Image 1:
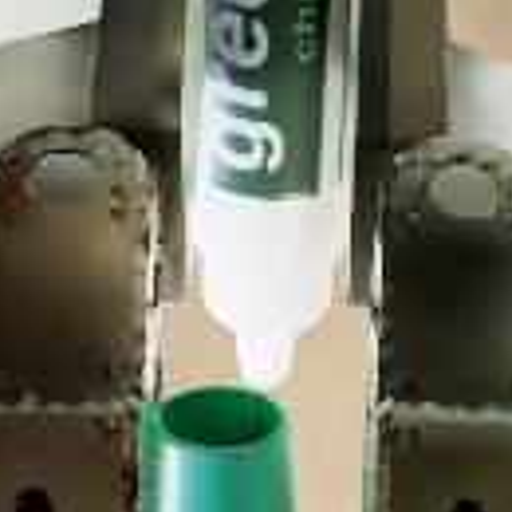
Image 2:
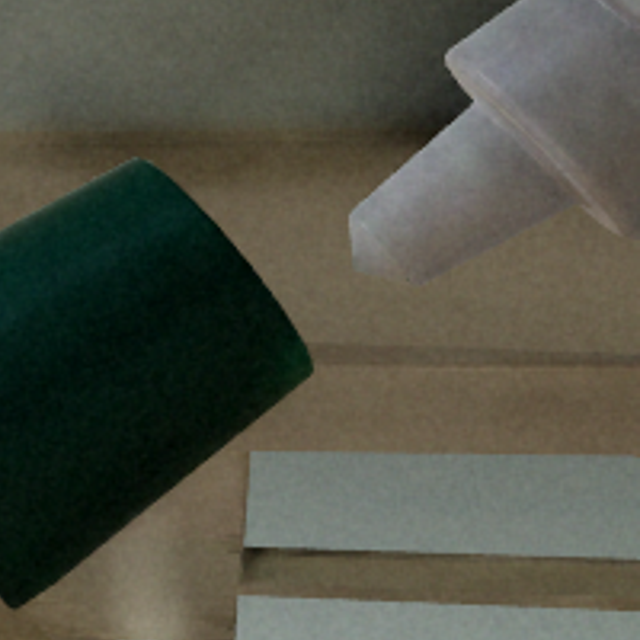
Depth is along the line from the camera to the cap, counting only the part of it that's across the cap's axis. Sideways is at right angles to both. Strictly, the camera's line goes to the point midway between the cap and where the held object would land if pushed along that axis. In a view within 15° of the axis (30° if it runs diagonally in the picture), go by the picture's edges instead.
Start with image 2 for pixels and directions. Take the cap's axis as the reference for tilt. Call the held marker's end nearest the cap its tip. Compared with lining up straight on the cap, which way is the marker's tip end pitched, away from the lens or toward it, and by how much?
Away from the lens, 13.1°
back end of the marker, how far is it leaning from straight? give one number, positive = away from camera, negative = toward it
-13.1°
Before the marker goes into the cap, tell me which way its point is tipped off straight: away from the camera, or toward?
Away
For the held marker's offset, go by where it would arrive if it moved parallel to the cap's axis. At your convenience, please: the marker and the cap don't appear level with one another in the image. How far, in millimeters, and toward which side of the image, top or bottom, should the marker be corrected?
Toward the top, 4.2 mm
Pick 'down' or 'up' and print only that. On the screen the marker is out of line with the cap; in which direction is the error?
down
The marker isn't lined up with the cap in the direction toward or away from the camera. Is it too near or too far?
Too near
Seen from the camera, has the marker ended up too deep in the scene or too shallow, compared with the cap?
Too shallow
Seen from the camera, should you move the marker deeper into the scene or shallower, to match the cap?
Deeper
